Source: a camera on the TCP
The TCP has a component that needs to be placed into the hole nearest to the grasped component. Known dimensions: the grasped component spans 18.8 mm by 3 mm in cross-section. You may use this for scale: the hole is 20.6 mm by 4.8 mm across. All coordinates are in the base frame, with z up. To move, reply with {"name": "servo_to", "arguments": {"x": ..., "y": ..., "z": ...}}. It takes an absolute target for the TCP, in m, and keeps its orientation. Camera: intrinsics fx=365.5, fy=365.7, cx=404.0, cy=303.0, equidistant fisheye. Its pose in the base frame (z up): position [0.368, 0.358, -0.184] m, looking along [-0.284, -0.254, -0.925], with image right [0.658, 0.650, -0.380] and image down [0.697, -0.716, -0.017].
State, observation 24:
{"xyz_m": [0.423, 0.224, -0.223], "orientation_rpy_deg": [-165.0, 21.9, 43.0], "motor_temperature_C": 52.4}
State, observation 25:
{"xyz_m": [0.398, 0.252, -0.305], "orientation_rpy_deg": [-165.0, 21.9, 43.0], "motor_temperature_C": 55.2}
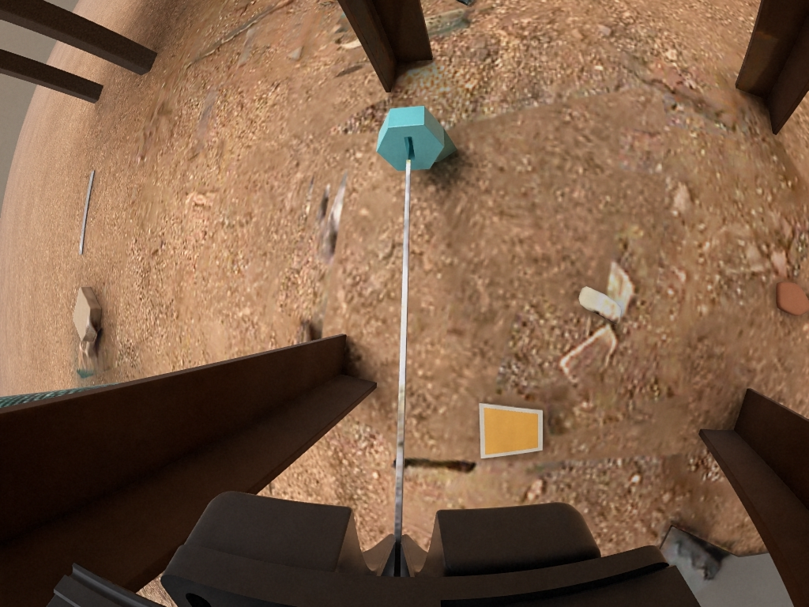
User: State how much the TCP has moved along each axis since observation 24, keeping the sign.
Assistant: [-0.025, 0.028, -0.082]

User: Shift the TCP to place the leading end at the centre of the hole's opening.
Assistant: {"name": "servo_to", "arguments": {"x": 0.392, "y": 0.263, "z": -0.299}}

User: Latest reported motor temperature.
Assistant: 55.2 C
